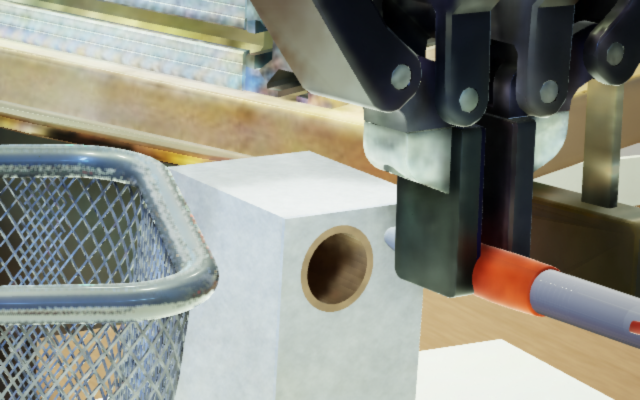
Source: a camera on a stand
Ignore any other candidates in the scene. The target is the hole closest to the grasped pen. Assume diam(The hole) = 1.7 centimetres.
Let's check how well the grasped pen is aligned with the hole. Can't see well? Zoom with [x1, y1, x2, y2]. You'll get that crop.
[290, 50, 550, 310]
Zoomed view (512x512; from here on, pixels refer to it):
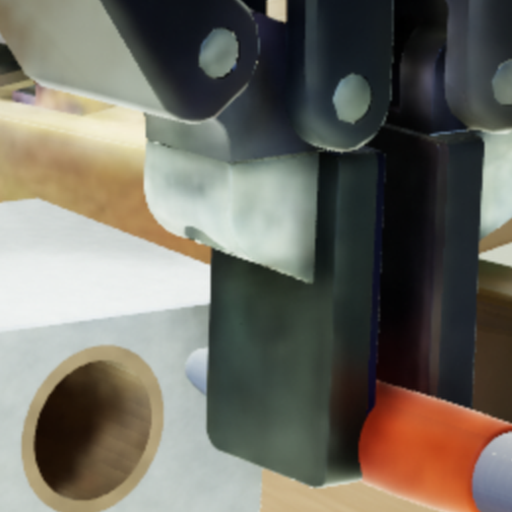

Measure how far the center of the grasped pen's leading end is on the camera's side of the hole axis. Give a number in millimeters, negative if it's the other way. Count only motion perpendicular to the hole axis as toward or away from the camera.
-6

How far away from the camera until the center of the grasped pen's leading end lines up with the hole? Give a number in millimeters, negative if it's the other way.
-6

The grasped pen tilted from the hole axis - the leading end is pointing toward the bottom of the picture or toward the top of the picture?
down

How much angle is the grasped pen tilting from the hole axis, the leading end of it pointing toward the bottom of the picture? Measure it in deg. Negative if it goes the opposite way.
2
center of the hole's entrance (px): (93,430)
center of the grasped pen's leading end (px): (197,366)
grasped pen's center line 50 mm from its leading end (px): (479,465)
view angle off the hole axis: 40 deg
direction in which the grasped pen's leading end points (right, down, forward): [-0.58, -0.20, 0.79]
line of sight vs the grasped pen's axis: 40 deg
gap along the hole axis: 5 mm
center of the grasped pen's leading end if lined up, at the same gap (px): (118,442)
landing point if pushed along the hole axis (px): (171,355)
